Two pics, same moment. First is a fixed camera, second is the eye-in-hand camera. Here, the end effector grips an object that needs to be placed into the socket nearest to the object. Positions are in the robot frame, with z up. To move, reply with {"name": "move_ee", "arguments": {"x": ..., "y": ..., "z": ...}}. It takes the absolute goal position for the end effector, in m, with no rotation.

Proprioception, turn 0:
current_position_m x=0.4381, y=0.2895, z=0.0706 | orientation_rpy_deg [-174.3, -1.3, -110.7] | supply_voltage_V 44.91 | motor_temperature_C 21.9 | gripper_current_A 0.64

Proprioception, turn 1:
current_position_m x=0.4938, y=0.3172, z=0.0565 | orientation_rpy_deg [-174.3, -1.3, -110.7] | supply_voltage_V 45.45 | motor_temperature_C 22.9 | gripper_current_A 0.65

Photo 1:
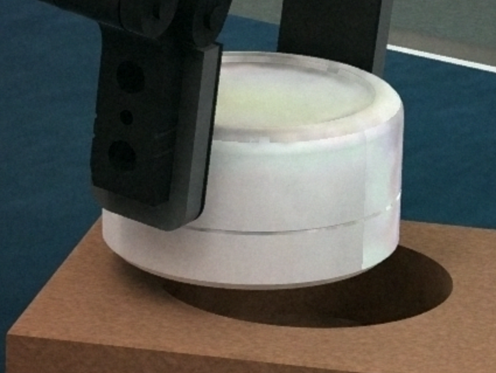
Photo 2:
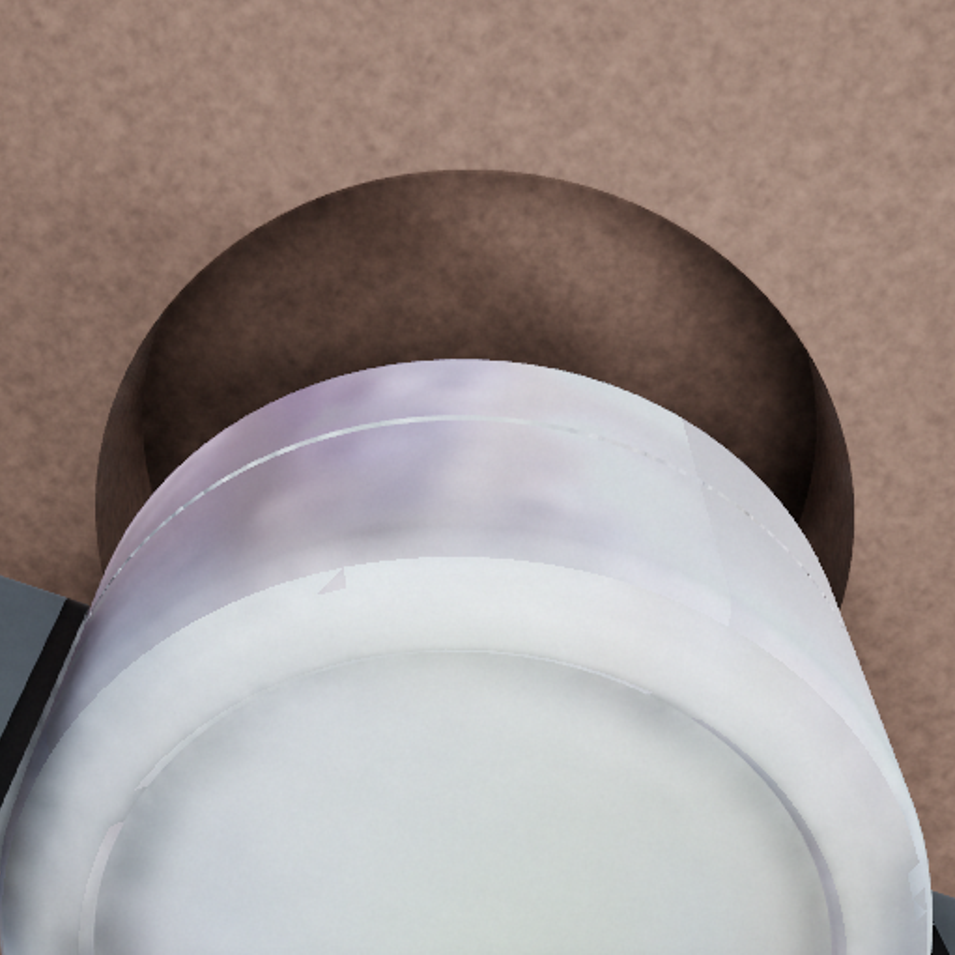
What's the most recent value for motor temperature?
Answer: 22.9 C
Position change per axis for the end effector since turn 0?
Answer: x=0.0557, y=0.0277, z=-0.0141
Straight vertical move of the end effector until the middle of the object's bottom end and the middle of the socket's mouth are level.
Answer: {"name": "move_ee", "arguments": {"x": 0.4938, "y": 0.3172, "z": 0.0503}}
